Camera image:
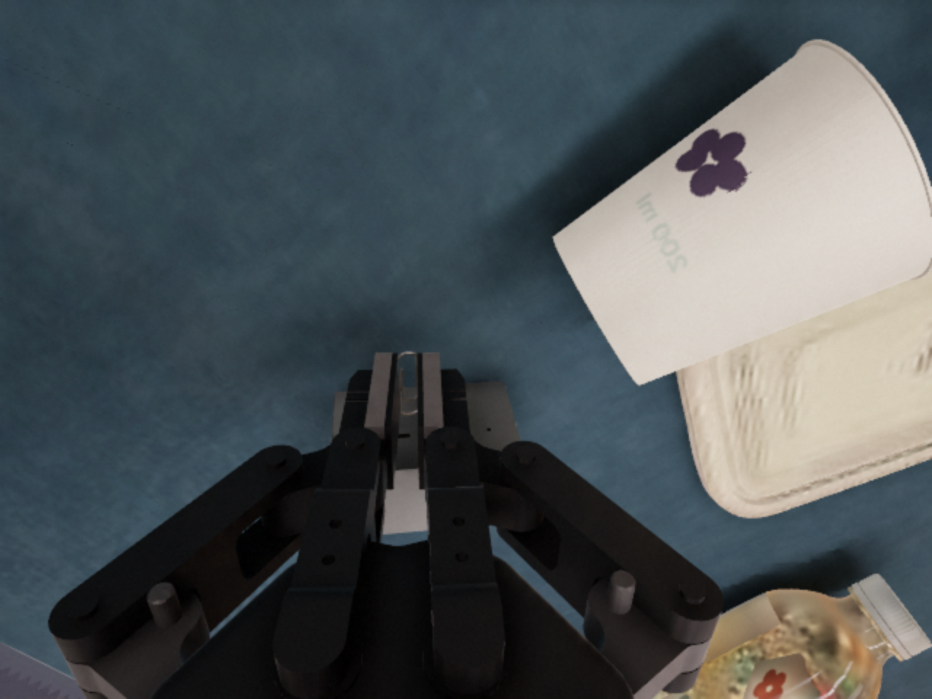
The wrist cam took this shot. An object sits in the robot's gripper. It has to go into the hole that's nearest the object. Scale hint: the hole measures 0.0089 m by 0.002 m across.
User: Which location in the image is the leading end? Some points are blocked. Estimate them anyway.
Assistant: (411, 413)
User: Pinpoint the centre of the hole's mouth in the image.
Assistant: (397, 436)
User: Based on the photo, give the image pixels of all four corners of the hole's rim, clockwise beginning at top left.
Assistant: (383, 435), (410, 433), (410, 437), (383, 439)
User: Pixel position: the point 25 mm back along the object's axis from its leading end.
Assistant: (408, 360)
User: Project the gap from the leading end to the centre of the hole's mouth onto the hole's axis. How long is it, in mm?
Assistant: 9.7 mm
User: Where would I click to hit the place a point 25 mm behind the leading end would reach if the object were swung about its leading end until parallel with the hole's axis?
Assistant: (408, 350)
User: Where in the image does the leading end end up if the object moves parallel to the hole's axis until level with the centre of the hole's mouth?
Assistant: (412, 436)
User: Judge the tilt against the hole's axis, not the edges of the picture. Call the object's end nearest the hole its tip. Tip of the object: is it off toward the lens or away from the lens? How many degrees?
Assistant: Away from the lens, 11°
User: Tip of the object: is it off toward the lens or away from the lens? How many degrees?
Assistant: Away from the lens, 11°
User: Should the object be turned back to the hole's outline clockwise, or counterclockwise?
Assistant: clockwise
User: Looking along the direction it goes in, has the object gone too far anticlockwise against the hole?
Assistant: Yes
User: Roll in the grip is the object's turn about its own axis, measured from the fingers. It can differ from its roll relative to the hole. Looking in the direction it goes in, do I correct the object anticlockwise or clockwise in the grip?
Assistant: clockwise
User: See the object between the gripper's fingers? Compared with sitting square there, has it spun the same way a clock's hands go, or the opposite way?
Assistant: It has spun the opposite way to a clock's hands, by 16°.
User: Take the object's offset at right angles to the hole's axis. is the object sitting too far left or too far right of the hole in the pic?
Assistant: too far right
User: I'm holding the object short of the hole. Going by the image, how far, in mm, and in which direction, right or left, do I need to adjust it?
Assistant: 5.0 mm, left
